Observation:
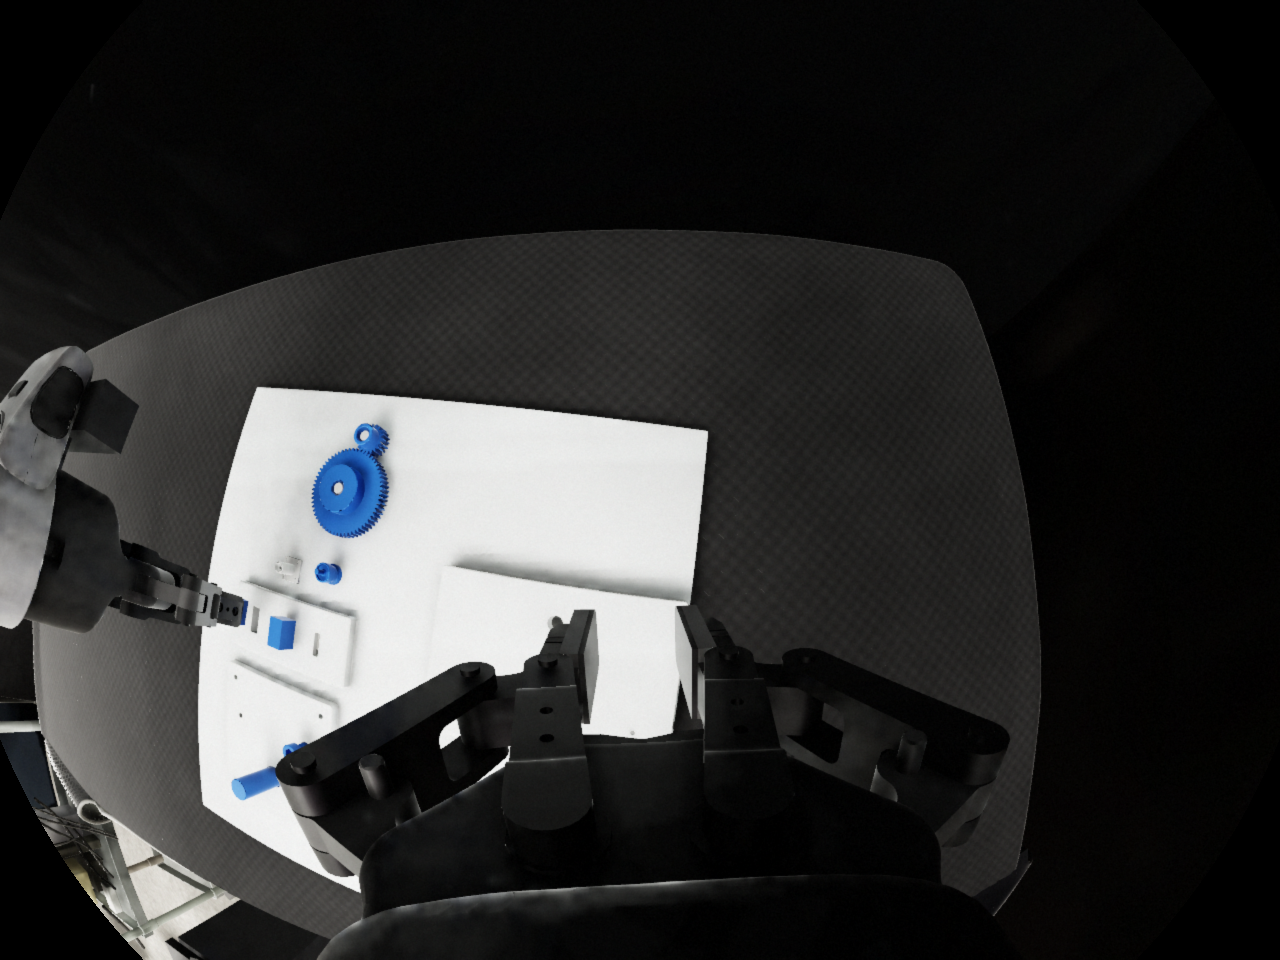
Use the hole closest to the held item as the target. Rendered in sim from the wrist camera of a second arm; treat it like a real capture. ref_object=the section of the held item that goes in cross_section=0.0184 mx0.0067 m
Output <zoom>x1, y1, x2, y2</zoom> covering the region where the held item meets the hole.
<zoom>200, 560, 300, 660</zoom>
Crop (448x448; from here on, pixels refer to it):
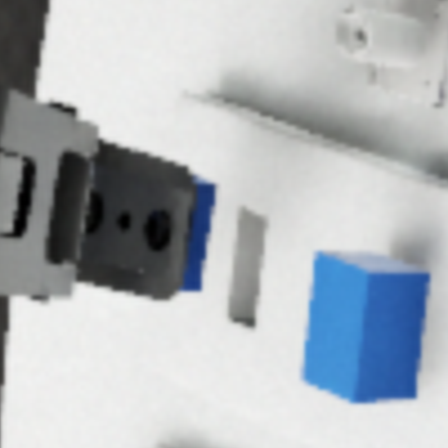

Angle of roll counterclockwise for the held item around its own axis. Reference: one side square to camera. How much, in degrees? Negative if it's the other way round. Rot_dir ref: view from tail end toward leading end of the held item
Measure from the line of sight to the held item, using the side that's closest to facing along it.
-16

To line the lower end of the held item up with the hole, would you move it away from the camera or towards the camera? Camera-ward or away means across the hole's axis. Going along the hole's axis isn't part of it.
Towards

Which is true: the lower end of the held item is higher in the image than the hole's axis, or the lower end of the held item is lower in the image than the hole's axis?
Higher
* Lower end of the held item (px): [196, 231]
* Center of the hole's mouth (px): [246, 268]
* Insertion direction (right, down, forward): [-0.02, 0.26, 0.97]
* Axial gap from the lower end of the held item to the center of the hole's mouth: 9.9 mm
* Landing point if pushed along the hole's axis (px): [235, 233]
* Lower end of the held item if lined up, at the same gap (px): [207, 267]
